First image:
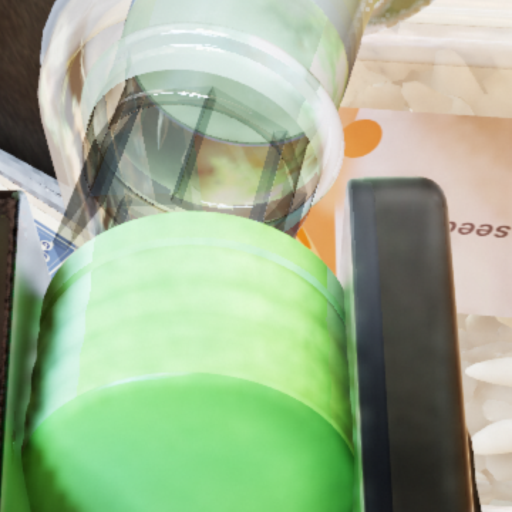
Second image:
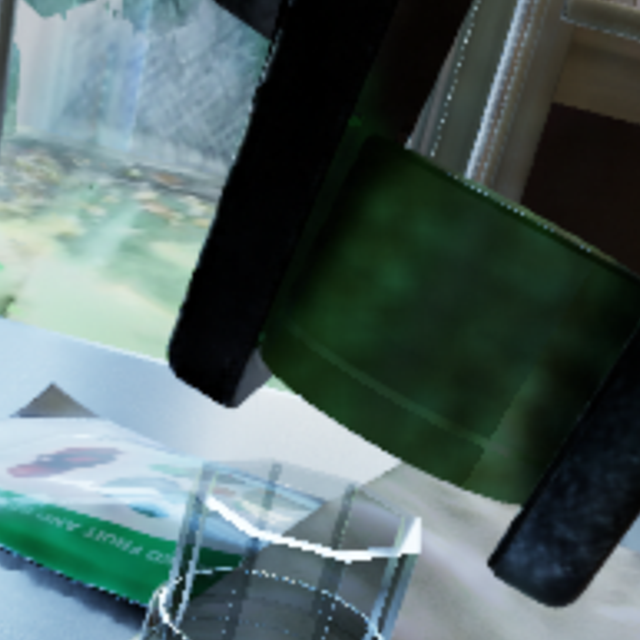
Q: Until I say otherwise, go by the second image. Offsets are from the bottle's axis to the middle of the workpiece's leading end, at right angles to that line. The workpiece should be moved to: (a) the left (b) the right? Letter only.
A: a
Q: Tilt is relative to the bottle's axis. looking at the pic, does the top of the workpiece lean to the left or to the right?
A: right
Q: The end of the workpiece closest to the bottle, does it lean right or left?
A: It leans left.
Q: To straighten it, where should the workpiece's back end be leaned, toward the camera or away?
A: It should be leaned toward the camera.
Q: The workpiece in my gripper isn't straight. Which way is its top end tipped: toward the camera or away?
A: Away from the camera.
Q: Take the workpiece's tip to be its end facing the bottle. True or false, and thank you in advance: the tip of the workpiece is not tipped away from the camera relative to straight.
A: True
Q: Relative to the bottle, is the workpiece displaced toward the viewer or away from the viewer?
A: Away from the viewer
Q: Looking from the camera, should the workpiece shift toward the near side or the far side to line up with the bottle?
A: Near side
